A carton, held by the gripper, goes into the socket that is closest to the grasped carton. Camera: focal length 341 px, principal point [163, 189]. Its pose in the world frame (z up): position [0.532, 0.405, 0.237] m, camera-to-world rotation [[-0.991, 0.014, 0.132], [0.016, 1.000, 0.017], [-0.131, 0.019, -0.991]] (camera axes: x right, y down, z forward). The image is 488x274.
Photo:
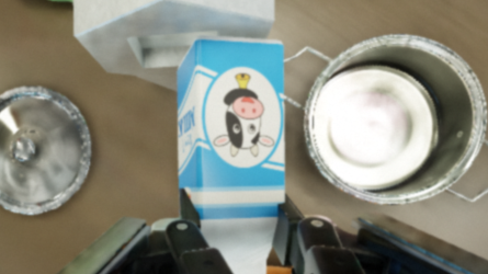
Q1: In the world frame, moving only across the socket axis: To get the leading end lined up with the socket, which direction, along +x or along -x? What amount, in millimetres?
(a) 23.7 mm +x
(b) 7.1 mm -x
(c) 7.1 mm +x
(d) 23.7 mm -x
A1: a
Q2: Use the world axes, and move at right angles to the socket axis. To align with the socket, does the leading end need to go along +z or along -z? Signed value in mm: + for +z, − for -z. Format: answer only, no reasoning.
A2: -1.0
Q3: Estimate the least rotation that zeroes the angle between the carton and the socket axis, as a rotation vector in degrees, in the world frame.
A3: [-1, 0, 0]
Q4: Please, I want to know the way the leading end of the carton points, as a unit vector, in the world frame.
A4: [0.00, -1.00, -0.02]
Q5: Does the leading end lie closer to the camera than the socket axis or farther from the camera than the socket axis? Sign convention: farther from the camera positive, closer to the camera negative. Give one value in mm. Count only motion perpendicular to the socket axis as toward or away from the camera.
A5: -1.5
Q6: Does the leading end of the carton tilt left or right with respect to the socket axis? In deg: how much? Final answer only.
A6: 0°
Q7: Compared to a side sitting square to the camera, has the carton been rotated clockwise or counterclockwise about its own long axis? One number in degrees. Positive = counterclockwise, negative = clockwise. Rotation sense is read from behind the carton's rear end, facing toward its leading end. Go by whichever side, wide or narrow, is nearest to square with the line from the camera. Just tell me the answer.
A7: -20
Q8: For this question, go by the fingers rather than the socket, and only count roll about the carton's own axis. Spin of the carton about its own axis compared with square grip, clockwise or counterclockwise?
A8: clockwise
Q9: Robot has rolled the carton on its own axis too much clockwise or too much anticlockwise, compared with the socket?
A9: clockwise
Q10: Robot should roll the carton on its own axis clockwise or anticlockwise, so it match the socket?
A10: anticlockwise
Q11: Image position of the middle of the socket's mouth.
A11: [175, 51]
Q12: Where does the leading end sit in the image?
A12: [225, 53]
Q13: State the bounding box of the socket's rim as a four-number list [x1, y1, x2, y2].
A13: [124, 30, 219, 68]
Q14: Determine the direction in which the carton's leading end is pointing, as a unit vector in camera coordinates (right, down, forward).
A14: [-0.01, -1.00, 0.00]
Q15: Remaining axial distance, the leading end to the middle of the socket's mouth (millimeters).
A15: 2.8 mm
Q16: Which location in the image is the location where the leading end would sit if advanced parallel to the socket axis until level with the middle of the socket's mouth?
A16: [225, 47]
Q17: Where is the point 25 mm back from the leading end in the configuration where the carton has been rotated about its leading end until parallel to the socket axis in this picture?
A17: [226, 106]
